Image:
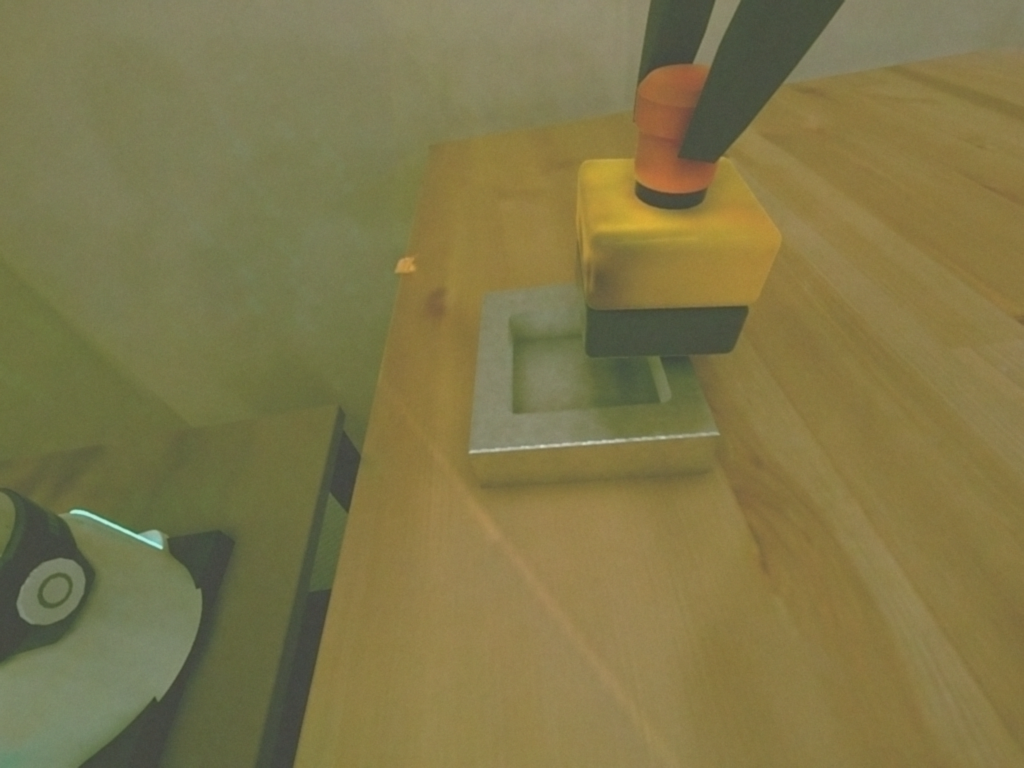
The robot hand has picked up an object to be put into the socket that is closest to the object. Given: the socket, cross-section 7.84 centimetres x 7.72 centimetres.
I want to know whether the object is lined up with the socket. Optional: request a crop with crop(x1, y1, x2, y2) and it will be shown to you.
crop(340, 0, 880, 540)
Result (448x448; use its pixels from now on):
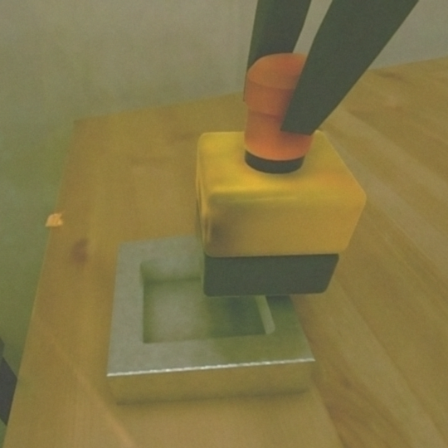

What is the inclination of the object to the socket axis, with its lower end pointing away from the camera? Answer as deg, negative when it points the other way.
1

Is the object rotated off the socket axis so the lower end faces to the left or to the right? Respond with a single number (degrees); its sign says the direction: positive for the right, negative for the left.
-4

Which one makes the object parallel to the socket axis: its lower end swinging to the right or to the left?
Right

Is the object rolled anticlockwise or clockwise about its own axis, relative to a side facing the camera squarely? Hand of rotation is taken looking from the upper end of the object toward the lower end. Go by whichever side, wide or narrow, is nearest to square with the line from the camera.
Anticlockwise

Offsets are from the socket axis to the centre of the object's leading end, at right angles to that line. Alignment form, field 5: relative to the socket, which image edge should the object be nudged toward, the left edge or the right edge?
Left edge

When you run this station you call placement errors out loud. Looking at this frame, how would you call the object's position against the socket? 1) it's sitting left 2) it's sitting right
2

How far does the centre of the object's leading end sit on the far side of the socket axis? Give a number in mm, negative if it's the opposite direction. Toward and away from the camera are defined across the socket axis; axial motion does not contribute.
25.5

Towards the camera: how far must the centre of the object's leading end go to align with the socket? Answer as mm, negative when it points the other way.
25.5

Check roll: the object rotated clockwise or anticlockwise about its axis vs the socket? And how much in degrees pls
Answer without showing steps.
Clockwise, 1°
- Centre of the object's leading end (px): (254, 259)
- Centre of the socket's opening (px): (199, 292)
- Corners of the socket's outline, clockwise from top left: (139, 260), (249, 249), (277, 333), (137, 344)
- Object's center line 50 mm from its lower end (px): (267, 186)
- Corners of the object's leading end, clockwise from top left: (195, 230), (295, 225), (326, 295), (204, 299)
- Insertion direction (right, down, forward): [0.14, 0.69, 0.71]
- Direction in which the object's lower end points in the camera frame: [0.08, 0.67, 0.74]
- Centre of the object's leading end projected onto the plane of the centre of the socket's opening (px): (253, 266)
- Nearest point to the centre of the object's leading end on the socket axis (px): (199, 284)
